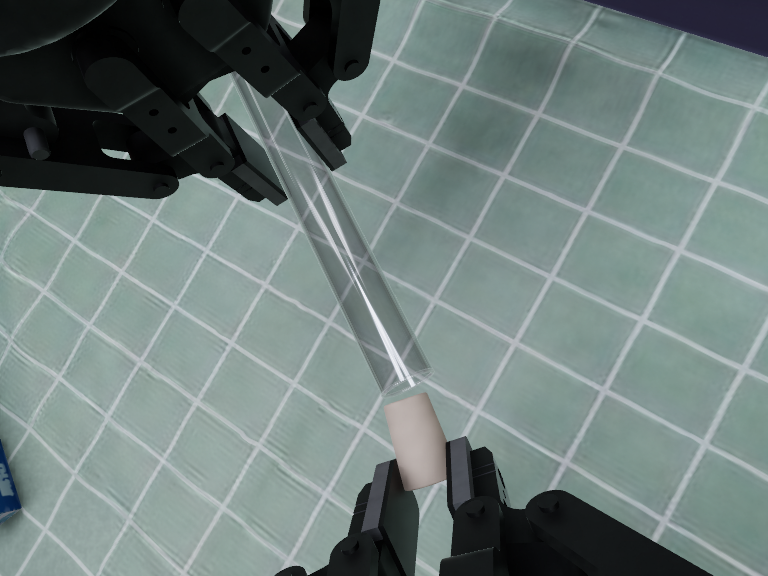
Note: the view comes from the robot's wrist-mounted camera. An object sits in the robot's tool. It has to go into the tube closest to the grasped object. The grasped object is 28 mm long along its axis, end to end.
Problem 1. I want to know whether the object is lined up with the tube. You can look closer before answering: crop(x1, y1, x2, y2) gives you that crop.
crop(290, 350, 480, 540)
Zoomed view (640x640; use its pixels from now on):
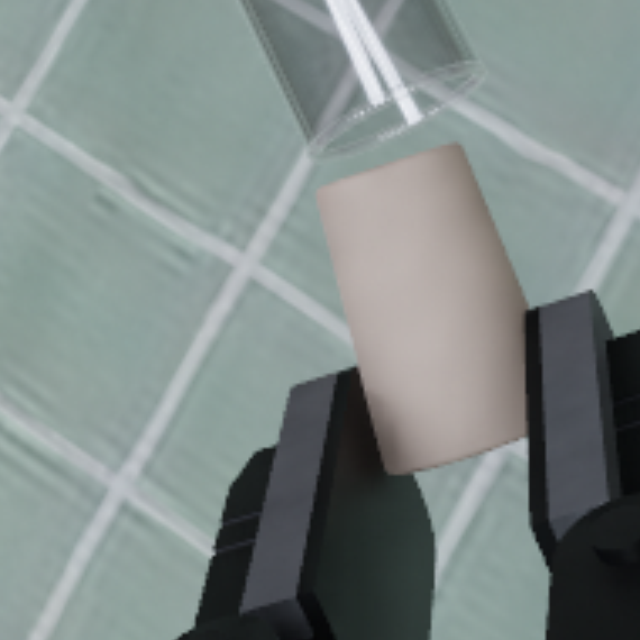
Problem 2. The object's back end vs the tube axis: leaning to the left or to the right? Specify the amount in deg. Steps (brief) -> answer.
Leading end at [387, 165]
20 mm back along its center line: [452, 363]
If it were straight, that would be at [478, 352]
The difference has a component of 28.5 px to the left
At about 10.36 px/mm, that's 28.5 / 10.36 = 2.8 mm
Its back end leans asin(2.8 / 20) = 8° that way, so its leading end points to the right
Final answer: Left, 8°
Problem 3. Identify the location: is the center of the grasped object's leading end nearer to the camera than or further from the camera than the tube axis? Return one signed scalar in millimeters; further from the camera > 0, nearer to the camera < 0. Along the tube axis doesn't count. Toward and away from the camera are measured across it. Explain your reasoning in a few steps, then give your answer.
Leading end at [387, 165], tube at [400, 118]
Gap along the axis ≈ 3.2 mm
Pushed straight in, it lands at [372, 136]
Its miss has a component of 3.3 px further from the camera
Scale that way ≈ 1.76 px/mm
Offset = 3.3 / 1.76 = 1.9 mm
Final answer: 1.9
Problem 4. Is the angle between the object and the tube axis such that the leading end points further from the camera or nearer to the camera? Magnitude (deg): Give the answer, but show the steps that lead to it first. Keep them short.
If it were straight, the object would be seen about 81° from end-on
It's seen about 88° from end-on
Its back end leans 88 - 81 = 7° further from the camera, so its leading end points nearer to the camera
Final answer: Nearer, 7°
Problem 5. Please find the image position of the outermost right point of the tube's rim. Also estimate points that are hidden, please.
[478, 79]
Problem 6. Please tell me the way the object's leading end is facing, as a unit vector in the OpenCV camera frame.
[-0.31, -0.93, 0.21]
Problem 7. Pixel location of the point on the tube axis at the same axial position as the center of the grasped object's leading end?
[414, 147]
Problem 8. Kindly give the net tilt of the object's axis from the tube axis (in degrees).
11°
